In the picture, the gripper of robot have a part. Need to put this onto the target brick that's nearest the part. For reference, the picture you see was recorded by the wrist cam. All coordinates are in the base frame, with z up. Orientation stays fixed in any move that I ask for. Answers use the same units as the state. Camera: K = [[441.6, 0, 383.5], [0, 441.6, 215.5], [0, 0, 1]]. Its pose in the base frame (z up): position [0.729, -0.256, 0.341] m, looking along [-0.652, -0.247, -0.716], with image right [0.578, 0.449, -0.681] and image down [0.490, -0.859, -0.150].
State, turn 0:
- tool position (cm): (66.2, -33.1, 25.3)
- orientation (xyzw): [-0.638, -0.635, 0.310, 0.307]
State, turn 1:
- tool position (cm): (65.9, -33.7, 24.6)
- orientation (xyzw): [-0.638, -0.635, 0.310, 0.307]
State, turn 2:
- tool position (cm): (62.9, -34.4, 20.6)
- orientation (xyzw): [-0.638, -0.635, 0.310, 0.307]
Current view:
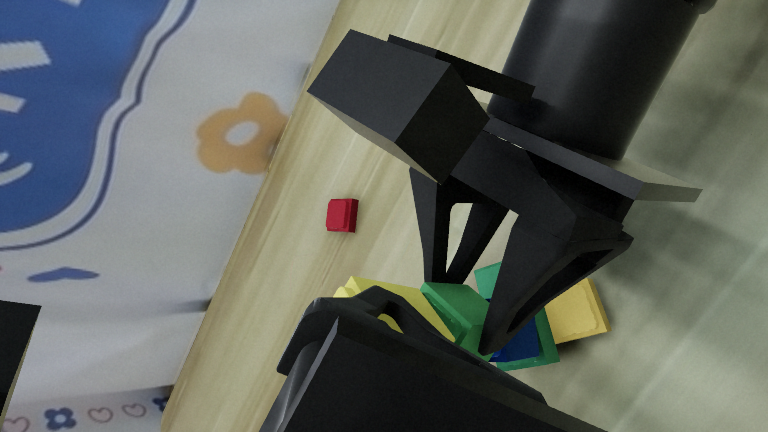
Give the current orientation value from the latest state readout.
[-0.638, -0.635, 0.310, 0.307]

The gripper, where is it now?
(62.9, -34.4, 20.6)

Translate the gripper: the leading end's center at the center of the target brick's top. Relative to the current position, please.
(-0.2, 0.3, -0.4)
